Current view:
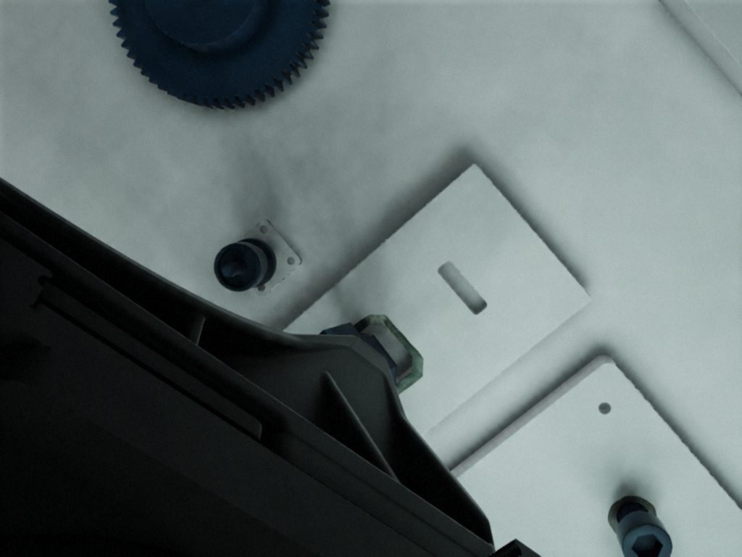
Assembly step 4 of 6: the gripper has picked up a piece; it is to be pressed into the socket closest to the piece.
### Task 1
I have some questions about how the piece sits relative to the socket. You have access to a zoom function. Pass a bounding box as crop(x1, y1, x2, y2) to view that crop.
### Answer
crop(310, 290, 450, 430)
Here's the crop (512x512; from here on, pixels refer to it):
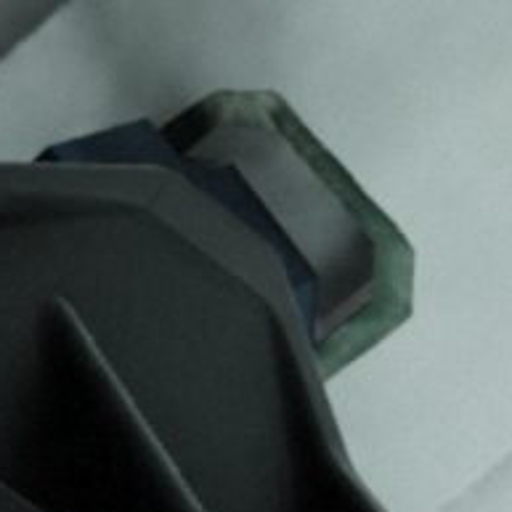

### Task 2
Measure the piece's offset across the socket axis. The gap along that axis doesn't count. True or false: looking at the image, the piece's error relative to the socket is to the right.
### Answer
False

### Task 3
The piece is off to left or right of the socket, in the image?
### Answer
Left

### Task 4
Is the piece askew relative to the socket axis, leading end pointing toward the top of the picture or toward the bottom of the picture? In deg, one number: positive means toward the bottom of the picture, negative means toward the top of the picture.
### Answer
+2

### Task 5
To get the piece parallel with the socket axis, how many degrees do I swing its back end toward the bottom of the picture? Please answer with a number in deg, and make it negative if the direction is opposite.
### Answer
+2

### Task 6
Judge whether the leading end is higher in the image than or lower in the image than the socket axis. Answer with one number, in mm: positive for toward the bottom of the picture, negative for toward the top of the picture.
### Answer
+1.3

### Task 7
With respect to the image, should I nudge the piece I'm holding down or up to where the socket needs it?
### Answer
up
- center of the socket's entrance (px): [279, 226]
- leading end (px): [235, 253]
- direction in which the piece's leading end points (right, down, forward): [0.40, -0.07, 0.91]
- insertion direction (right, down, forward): [0.13, -0.12, 0.98]
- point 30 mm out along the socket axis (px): [229, 322]
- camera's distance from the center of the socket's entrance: 21.3 cm
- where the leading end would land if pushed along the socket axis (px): [242, 241]
